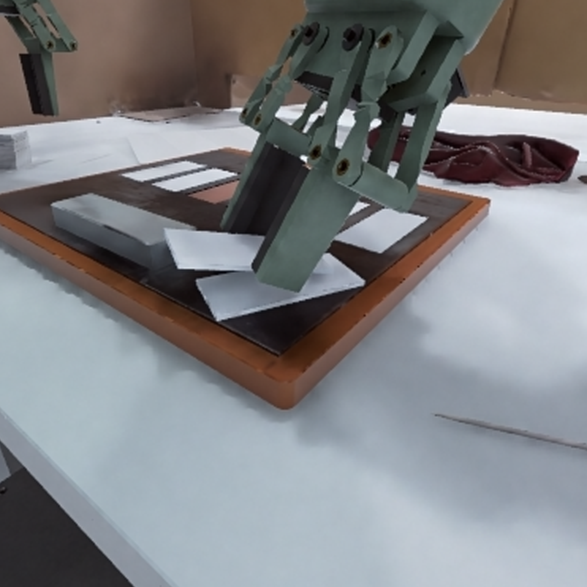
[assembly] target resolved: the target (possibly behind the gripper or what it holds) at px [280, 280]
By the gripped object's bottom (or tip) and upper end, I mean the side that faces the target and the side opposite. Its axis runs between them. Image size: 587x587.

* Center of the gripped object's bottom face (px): [250, 253]
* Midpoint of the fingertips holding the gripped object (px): [257, 254]
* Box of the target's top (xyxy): [194, 252, 365, 317]
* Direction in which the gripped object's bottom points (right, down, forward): [-0.26, 0.90, 0.36]
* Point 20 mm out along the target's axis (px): [281, 242]
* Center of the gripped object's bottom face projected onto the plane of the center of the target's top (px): [250, 279]
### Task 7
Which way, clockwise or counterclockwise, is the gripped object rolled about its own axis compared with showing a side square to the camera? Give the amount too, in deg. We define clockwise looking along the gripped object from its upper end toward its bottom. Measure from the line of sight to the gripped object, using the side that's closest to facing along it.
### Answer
Counterclockwise, 26°
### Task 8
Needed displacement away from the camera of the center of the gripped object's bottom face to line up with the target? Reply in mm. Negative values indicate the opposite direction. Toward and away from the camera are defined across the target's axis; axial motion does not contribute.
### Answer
-1.5
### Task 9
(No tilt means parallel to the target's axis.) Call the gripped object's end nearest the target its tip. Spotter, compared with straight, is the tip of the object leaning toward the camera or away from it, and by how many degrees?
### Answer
Toward the camera, 2°
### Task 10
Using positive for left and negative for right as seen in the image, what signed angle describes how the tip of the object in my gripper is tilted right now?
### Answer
14°
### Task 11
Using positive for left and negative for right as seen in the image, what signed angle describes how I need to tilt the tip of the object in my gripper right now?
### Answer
-14°
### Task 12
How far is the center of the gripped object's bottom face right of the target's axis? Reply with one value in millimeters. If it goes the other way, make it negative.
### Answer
-14.7
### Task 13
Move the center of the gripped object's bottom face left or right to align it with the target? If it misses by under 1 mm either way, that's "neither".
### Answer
Right
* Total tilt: 14°
